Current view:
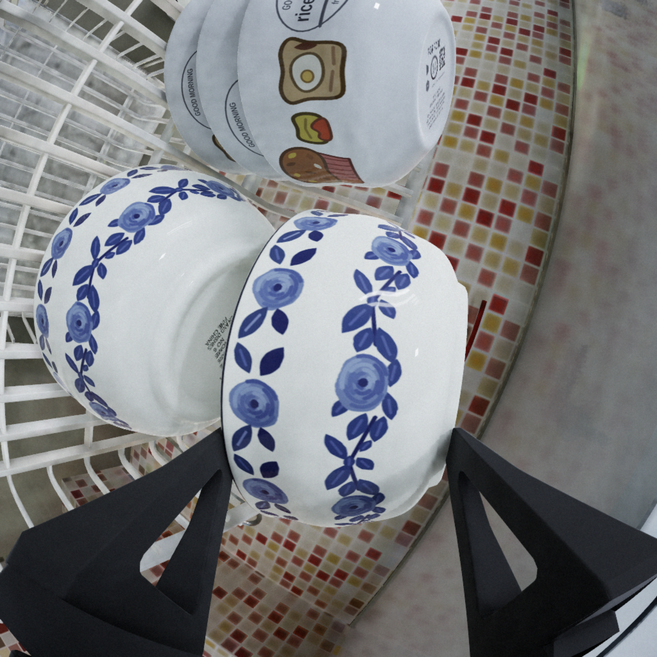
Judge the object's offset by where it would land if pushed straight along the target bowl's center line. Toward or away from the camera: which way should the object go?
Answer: Toward the camera
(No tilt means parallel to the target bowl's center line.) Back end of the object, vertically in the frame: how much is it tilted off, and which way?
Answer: 15°, up
